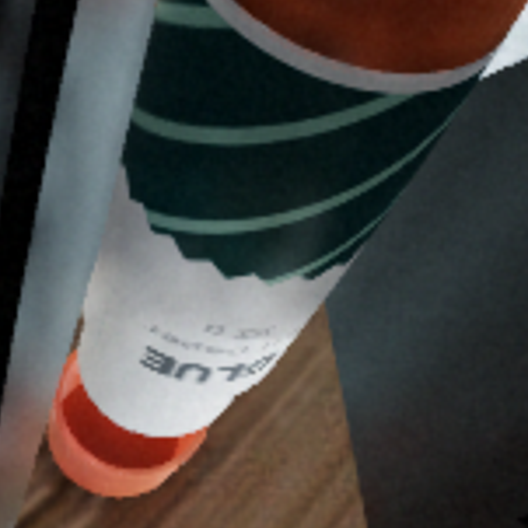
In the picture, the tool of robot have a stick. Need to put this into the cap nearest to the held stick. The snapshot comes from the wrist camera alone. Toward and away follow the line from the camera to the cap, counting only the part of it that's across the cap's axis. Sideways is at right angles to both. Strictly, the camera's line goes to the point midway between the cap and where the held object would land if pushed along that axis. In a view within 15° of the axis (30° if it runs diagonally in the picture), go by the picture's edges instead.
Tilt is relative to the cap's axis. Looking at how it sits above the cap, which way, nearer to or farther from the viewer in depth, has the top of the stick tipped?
Away from the viewer
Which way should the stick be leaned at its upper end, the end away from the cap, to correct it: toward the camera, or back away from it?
Toward the camera
